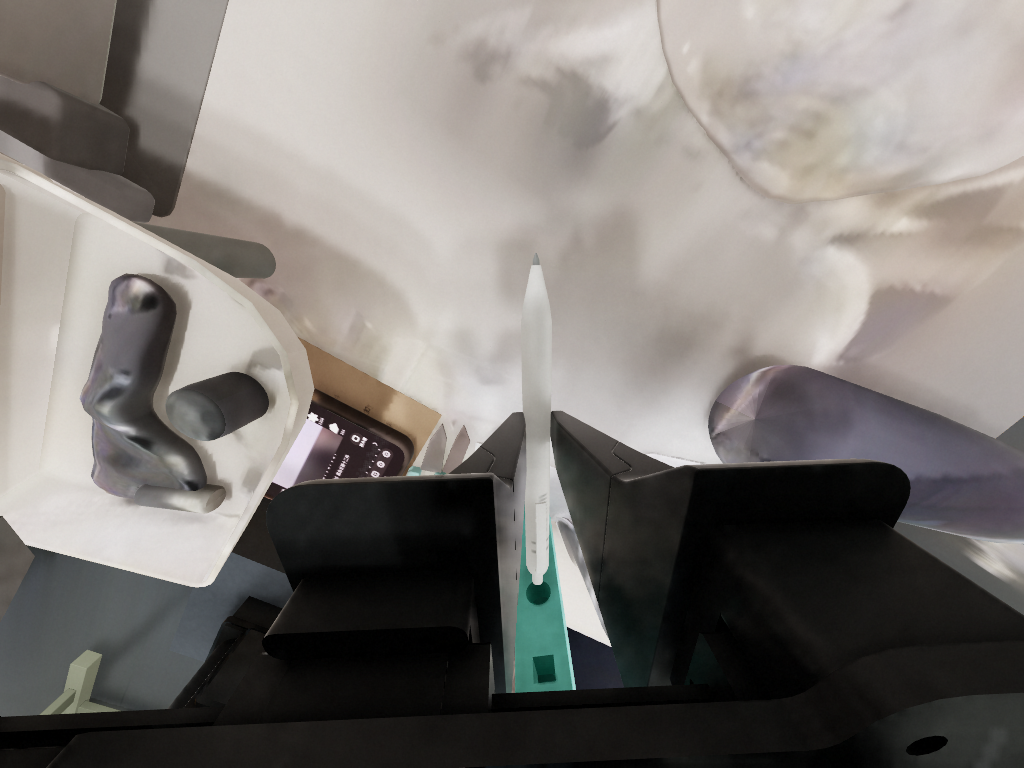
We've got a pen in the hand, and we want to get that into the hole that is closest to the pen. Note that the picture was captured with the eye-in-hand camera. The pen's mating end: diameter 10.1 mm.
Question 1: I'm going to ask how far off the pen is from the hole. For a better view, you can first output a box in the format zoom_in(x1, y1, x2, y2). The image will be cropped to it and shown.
zoom_in(460, 490, 600, 630)
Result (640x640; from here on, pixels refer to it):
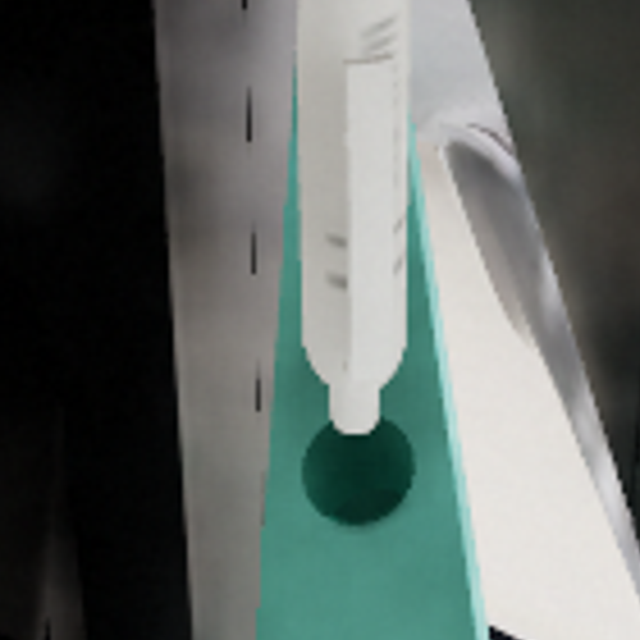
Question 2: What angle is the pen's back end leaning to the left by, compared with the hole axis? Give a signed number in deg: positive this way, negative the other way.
-9.5
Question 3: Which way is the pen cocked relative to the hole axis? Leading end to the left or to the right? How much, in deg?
Left, 9.5 degrees
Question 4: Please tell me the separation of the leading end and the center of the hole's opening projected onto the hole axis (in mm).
4.7 mm
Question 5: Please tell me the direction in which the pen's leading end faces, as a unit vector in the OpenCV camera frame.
[0.03, 0.94, 0.34]
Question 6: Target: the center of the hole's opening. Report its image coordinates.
(358, 467)
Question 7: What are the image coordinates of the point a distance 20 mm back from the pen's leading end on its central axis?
(353, 267)
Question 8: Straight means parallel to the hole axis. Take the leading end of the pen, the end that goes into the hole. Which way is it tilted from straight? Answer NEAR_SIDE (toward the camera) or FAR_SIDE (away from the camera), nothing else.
FAR_SIDE
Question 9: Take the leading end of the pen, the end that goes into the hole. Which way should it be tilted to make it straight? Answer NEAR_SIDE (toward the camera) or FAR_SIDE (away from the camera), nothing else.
NEAR_SIDE
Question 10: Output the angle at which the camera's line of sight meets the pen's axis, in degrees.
37.1 degrees
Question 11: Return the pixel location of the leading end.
(354, 416)
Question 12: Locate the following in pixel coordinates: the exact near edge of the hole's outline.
(371, 523)
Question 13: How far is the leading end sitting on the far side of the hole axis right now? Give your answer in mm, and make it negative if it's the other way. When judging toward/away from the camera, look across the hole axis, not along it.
1.7
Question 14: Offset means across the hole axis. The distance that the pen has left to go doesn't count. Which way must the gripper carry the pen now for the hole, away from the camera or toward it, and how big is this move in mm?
Toward the camera, 1.7 mm.
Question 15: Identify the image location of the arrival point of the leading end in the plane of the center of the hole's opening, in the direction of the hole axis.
(362, 449)
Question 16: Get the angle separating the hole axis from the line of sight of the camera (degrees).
37.3 degrees
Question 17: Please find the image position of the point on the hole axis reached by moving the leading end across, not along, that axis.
(349, 433)
